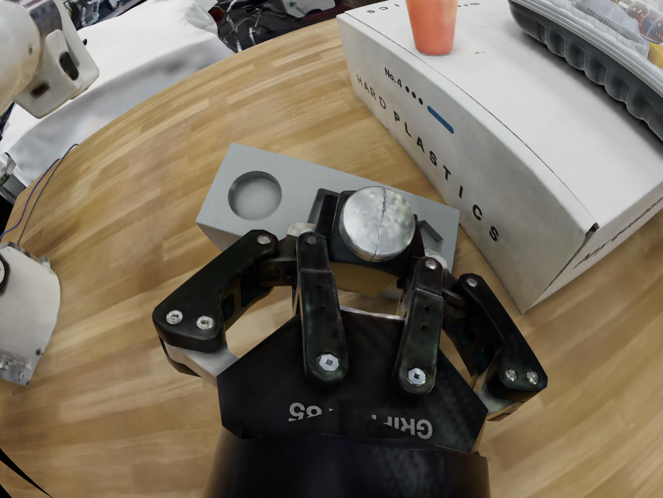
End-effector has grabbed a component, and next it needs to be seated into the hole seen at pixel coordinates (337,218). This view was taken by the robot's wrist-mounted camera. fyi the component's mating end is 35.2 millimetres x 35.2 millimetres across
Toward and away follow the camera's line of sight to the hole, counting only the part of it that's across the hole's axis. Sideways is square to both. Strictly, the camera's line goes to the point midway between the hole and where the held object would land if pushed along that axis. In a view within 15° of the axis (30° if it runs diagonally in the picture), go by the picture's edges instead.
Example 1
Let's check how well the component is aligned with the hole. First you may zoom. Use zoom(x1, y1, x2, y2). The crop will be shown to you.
zoom(190, 150, 450, 410)
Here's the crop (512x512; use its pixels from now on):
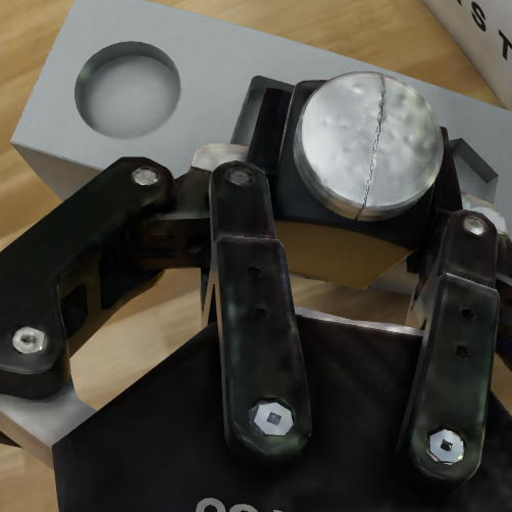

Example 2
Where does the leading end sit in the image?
(319, 222)

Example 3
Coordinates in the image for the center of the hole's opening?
(290, 135)

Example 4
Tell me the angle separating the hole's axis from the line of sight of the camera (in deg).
22

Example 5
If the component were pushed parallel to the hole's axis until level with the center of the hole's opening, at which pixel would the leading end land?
(315, 229)

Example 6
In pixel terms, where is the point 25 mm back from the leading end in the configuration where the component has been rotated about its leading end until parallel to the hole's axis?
(334, 200)

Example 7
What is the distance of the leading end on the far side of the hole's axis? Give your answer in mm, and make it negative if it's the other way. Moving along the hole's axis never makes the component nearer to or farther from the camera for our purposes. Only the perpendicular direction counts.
-25.3

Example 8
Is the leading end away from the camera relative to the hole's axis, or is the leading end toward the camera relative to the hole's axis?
Toward

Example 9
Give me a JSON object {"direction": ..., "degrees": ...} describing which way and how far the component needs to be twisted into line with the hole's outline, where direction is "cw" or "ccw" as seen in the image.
{"direction": "cw", "degrees": 4}

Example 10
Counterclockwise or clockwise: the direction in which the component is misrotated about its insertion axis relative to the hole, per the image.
counterclockwise

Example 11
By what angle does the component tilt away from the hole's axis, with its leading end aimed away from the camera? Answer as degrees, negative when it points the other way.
-1

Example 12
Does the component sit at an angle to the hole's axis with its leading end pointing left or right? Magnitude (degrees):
1° right

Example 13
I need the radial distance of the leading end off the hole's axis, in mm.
31.8
